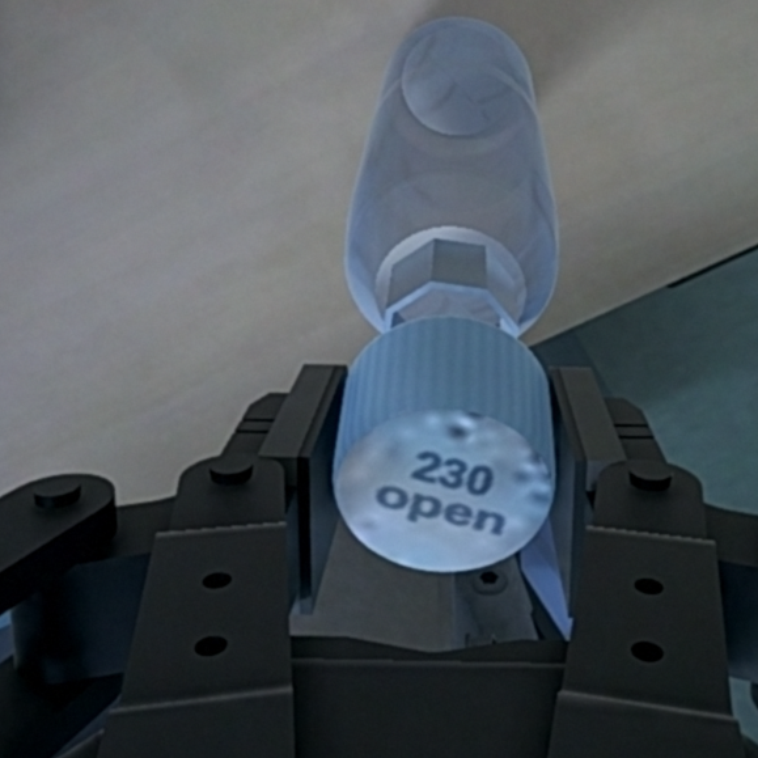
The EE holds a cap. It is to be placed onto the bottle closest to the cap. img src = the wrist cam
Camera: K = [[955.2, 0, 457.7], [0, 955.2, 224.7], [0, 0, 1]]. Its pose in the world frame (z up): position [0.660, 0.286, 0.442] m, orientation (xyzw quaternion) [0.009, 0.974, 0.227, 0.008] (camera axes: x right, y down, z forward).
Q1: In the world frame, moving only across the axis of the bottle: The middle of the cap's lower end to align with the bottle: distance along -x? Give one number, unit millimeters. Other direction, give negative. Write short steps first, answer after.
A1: Move right ≈ -0.1 mm, along [-1.00, 0.05, 0.00]
Move farther from the camera ≈ 9.6 mm, along [0.05, 1.00, 0.00]
x: -0.1 × -1.0 + 9.6 × 0.05 = 0.6 mm
Answer: -0.6
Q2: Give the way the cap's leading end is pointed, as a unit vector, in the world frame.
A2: [0.00, -0.02, -1.00]
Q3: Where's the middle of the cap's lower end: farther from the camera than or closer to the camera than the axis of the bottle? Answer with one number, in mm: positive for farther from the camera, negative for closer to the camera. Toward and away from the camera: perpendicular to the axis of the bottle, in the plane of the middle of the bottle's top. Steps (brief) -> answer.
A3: Leading end at [447, 398], bottle at [448, 342]
Gap along the axis ≈ 31.3 mm
Pushed straight on, it lands at [450, 301]
Its miss has a component of 41.4 px closer to the camera
Scale that way ≈ 4.32 px/mm
Offset = 41.4 / 4.32 = 9.6 mm
Answer: -9.6
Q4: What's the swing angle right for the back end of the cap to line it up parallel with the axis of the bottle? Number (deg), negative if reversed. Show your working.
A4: Leading end at [447, 398]
20 mm back along its center line: [444, 483]
If it were straight, that would be at [444, 481]
The difference has a component of 0.3 px left
At about 6.82 px/mm, that's 0.3 / 6.82 = 0.0 mm
Its back end leans asin(0.0 / 20) = 0° that way
Answer: 0
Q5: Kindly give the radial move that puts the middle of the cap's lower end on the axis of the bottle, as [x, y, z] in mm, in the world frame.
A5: [0.6, 9.6, 0.0]
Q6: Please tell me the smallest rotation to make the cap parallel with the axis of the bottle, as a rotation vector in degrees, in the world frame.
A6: [1, 0, 0]
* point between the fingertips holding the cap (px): [446, 437]
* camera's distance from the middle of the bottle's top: 19.2 cm
